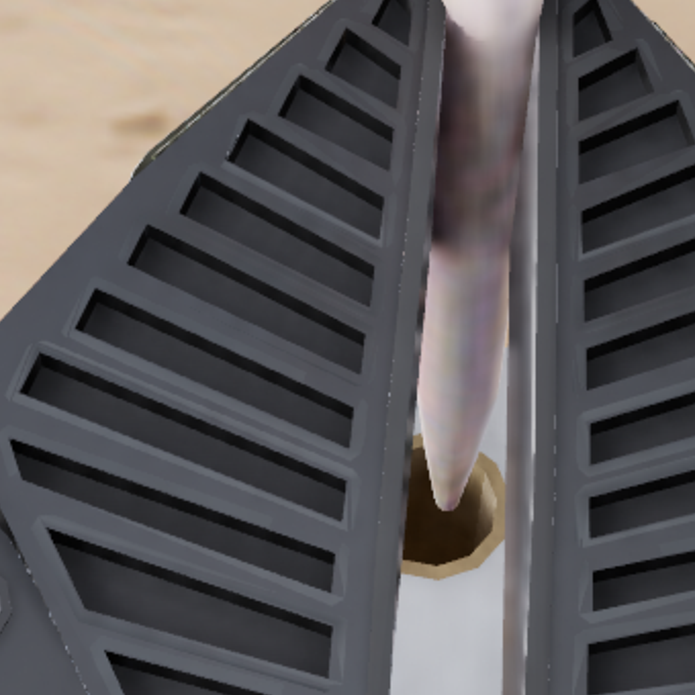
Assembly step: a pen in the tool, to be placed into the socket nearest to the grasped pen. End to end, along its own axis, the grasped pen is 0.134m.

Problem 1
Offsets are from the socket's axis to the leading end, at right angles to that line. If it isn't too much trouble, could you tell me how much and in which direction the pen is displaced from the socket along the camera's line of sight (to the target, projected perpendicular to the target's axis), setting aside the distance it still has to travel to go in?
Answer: 1 mm toward the camera
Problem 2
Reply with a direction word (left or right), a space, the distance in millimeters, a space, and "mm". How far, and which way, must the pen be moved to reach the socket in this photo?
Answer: left 1 mm
